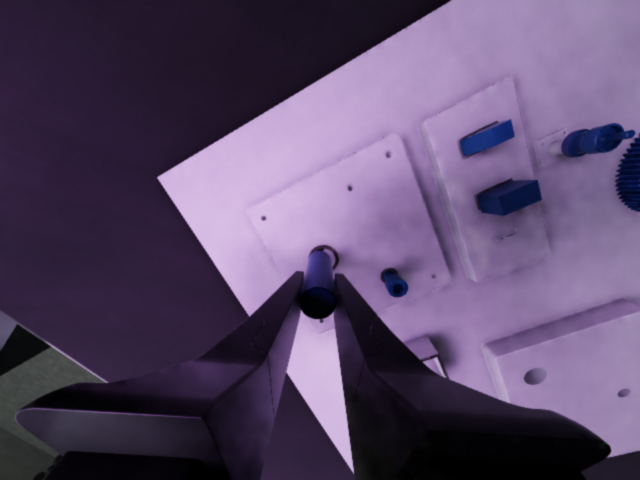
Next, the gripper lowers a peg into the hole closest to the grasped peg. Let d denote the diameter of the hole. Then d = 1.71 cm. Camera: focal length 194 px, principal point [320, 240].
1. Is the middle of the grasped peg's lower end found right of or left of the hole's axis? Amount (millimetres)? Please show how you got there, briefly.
Leading end at [319, 261], hole at [323, 259]
Gap along the axis ≈ 7.5 mm
Pushed straight in, it lands at [320, 257]
Its miss has a component of 3.4 px left
Scale that way ≈ 1.4 px/mm
Offset = 3.4 / 1.4 = 2.4 mm
Final answer: Left, 2.4 mm

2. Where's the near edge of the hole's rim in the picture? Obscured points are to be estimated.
[324, 248]

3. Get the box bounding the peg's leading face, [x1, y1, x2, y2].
[307, 250, 331, 272]

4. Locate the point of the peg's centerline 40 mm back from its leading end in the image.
[318, 292]

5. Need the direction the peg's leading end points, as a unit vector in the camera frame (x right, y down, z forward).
[0.01, -0.26, 0.96]
